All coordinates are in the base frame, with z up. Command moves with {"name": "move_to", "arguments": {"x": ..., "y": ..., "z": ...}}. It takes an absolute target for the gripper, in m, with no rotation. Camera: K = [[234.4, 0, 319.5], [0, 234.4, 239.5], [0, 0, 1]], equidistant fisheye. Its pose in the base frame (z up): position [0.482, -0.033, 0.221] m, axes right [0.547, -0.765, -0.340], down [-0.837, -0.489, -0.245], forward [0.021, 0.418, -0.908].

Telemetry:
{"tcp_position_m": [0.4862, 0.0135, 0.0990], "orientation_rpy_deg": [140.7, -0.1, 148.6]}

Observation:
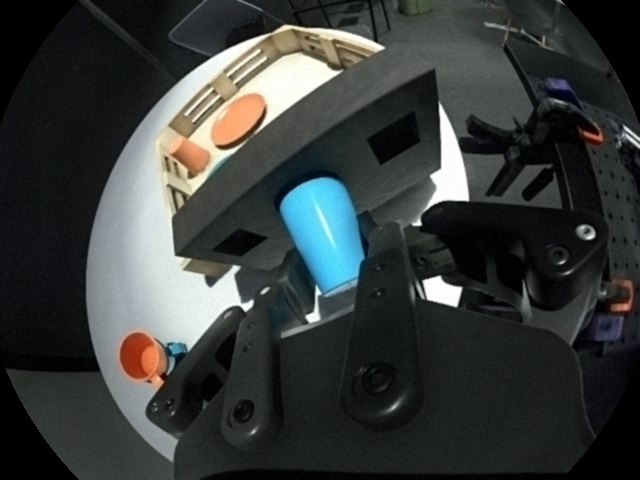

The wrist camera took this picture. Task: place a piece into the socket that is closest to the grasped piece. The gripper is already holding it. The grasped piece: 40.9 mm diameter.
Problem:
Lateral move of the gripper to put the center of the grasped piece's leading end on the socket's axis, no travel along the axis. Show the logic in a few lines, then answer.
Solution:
Now at [0.4862, 0.0135, 0.0990]
Move by [-0.0006, 0.0004, 0.0023]
x: 0.4862 - 0.0006 = 0.4856
y: 0.0135 + 0.0004 = 0.0139
z: 0.0990 + 0.0023 = 0.1013
Answer: {"name": "move_to", "arguments": {"x": 0.4856, "y": 0.0139, "z": 0.1013}}
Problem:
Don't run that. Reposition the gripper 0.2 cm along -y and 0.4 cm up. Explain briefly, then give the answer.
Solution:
Now at [0.4862, 0.0135, 0.0990]
Move by [0.0000, -0.0020, 0.0040]
x: 0.4862 + 0.0000 = 0.4862
y: 0.0135 - 0.0020 = 0.0115
z: 0.0990 + 0.0040 = 0.1030
Answer: {"name": "move_to", "arguments": {"x": 0.4862, "y": 0.0115, "z": 0.1030}}
